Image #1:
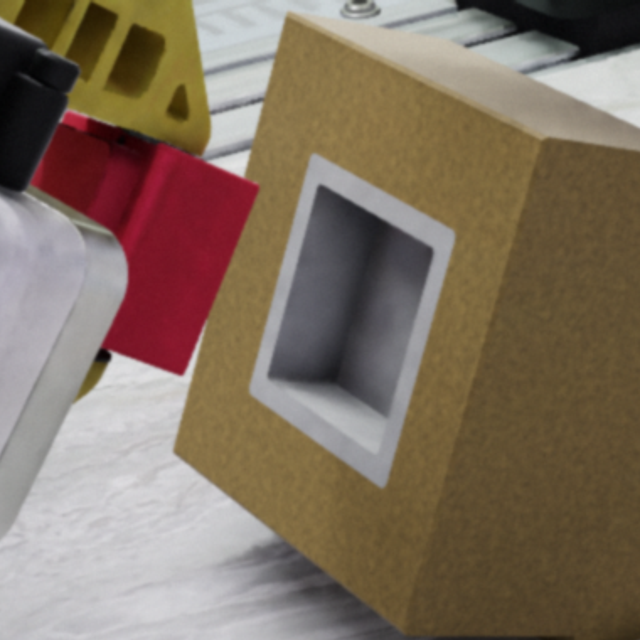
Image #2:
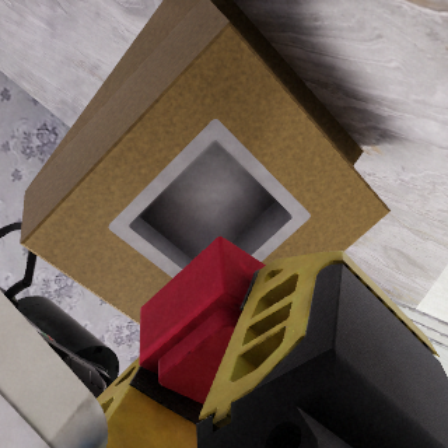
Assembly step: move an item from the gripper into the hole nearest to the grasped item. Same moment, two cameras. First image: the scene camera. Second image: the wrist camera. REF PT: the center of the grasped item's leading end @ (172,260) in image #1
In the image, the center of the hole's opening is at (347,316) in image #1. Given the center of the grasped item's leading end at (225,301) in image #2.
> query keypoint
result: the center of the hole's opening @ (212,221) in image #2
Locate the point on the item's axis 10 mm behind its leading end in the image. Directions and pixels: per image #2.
(227,329)
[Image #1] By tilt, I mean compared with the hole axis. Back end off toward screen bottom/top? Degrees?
Toward screen top, 13°
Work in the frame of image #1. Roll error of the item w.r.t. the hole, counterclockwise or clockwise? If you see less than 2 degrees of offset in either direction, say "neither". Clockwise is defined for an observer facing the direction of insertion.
Counterclockwise
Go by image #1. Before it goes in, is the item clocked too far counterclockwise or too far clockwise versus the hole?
counterclockwise
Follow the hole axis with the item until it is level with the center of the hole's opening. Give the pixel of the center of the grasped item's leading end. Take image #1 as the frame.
(351,279)
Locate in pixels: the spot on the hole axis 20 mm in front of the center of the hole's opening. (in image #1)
(246,306)
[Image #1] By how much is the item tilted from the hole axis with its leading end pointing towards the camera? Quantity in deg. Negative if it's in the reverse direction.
-1
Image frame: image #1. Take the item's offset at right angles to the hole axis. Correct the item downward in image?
Yes
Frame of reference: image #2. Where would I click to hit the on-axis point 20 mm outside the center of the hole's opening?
(226,254)
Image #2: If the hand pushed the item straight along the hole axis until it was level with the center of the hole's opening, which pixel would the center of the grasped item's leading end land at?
(202,237)
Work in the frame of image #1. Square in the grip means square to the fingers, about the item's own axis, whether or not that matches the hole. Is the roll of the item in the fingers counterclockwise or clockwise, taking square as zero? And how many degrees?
Counterclockwise, 6 degrees
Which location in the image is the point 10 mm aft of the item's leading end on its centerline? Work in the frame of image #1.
(121,240)
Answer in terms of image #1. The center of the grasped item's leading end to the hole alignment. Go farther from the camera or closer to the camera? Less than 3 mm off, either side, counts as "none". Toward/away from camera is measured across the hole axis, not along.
none
